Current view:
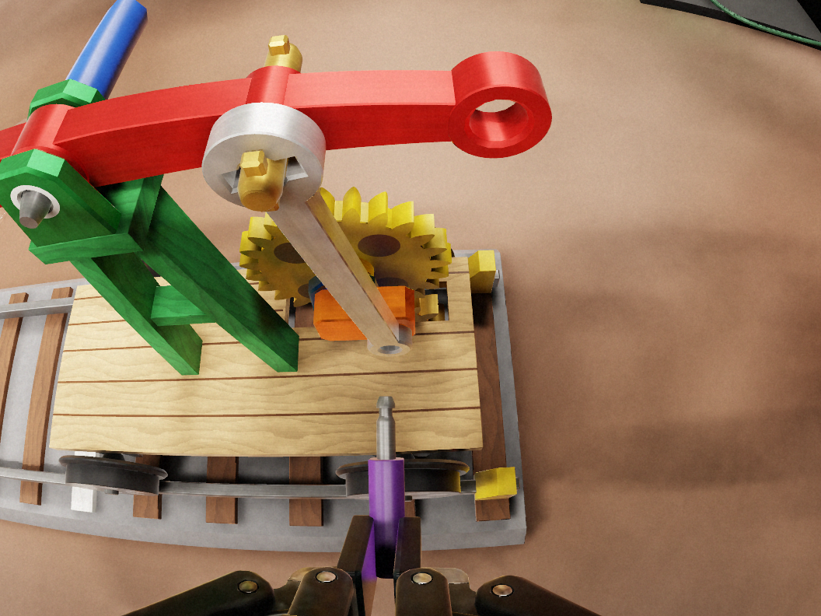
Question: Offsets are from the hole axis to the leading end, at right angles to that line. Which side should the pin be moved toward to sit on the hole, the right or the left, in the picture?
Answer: right

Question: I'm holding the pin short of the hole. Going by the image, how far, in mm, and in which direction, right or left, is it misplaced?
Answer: 2 mm, left

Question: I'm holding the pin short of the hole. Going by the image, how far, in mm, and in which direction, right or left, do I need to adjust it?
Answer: 2 mm, right

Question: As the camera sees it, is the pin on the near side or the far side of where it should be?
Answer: the near side

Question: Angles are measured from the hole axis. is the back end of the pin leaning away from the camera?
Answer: yes

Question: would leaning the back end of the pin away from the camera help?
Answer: no

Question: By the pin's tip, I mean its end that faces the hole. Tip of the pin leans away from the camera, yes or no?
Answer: No
